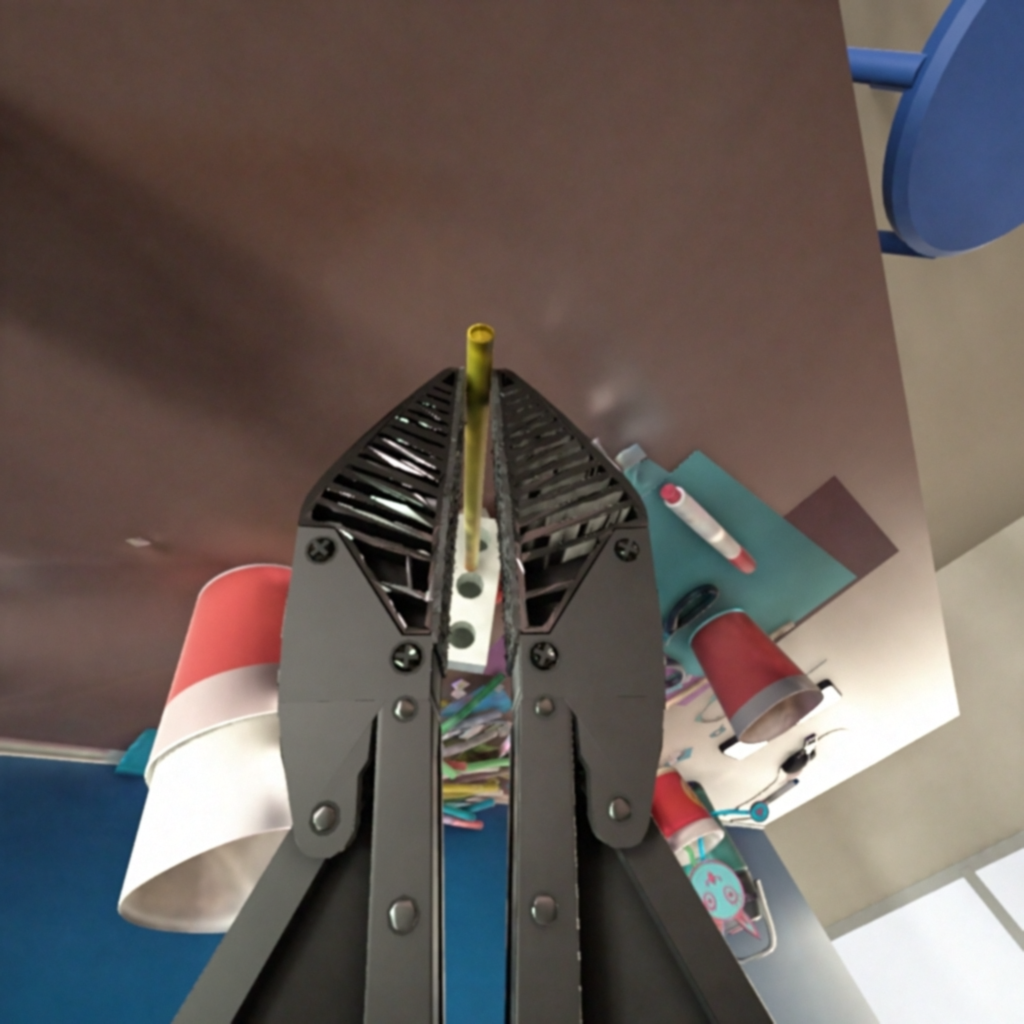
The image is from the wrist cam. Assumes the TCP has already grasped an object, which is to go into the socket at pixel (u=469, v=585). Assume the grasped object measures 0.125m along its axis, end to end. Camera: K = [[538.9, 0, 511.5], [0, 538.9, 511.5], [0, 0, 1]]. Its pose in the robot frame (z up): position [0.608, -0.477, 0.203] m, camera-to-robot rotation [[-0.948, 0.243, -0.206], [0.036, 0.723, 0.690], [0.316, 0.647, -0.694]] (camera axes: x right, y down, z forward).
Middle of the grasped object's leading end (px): (471, 565)
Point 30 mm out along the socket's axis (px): (472, 565)
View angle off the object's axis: 24°
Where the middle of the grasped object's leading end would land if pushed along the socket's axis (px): (471, 566)
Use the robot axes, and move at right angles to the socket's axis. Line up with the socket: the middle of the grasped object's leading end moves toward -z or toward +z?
+z
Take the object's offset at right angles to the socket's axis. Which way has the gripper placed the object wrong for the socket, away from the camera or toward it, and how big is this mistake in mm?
Away from the camera, 8 mm.
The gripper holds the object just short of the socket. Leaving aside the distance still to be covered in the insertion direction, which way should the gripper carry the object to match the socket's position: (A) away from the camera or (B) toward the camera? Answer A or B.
B
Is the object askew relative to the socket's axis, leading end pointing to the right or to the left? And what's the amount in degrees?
Right, 1°
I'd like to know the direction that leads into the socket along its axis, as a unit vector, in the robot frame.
[-0.01, 0.90, -0.43]
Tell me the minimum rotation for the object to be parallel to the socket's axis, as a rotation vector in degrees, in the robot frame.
[-7, 1, 1]
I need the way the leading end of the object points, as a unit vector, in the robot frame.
[0.02, 0.95, -0.31]
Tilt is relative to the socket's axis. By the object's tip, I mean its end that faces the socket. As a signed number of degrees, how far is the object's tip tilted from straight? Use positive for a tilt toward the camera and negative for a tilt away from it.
+7°
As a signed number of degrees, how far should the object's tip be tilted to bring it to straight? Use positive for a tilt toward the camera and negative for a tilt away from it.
-7°
